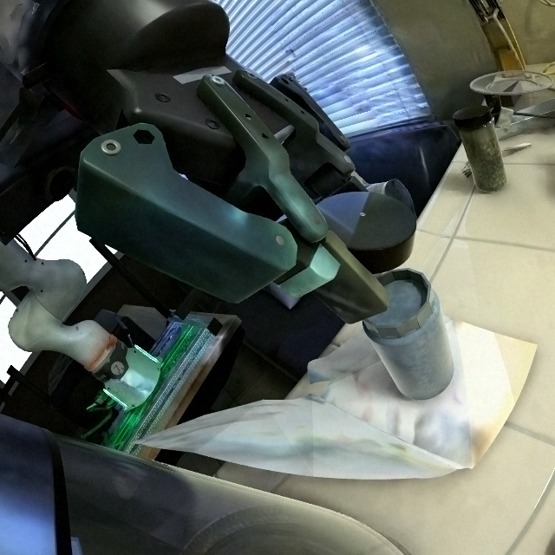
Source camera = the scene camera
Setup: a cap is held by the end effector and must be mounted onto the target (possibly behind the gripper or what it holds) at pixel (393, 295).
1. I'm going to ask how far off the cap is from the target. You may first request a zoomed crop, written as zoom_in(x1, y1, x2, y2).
zoom_in(280, 190, 460, 370)
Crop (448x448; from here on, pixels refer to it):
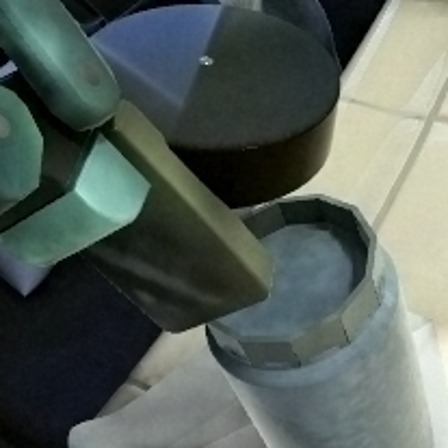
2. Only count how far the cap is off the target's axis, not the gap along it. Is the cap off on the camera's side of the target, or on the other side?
the other side
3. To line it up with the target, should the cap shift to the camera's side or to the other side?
the camera's side
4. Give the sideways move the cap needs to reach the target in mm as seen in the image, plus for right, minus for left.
+2.0 mm
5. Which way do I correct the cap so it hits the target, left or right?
right
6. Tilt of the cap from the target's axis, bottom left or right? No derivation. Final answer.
Left
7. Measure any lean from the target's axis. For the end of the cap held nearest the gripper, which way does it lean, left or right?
right
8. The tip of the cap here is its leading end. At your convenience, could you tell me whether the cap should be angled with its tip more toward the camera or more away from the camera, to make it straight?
Toward
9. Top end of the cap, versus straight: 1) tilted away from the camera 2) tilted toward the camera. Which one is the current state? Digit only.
2
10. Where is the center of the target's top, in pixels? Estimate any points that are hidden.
x=283, y=262
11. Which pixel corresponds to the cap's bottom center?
x=204, y=123
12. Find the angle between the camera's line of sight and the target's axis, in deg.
45
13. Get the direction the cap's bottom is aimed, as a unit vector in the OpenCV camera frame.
[0.16, 0.73, 0.67]
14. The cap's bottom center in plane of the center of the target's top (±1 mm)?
No
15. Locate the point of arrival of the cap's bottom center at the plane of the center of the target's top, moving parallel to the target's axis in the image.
x=269, y=258
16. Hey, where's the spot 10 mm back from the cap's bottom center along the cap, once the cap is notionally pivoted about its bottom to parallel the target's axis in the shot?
x=180, y=77
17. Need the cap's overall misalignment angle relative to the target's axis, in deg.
24
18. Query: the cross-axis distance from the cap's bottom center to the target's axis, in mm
3.5
